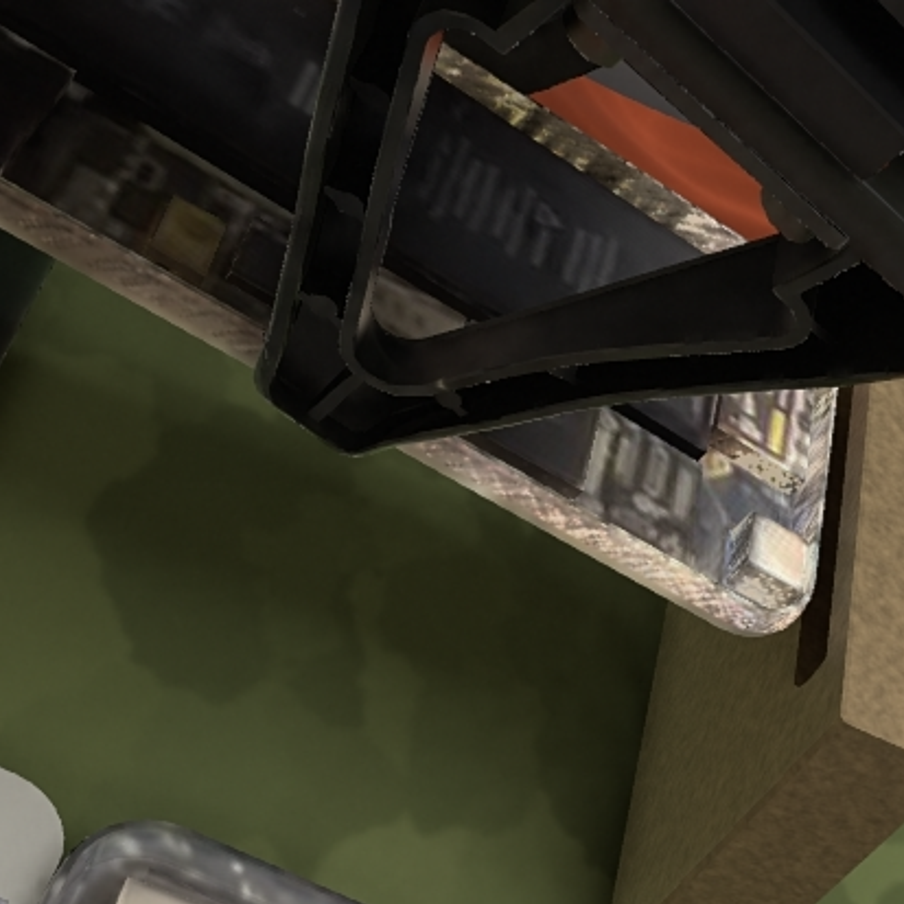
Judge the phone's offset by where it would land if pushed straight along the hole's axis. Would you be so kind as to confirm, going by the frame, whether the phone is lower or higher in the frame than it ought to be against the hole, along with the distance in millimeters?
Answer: Higher, 1.3 mm
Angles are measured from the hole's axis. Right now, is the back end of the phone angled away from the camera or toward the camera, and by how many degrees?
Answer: Toward the camera, 4.1 degrees
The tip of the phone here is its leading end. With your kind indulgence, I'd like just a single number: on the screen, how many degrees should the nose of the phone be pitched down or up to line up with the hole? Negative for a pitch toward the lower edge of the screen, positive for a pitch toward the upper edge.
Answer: +5.3°
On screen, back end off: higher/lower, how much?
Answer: Higher, 5.3°
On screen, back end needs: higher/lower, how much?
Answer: Lower, 5.3°
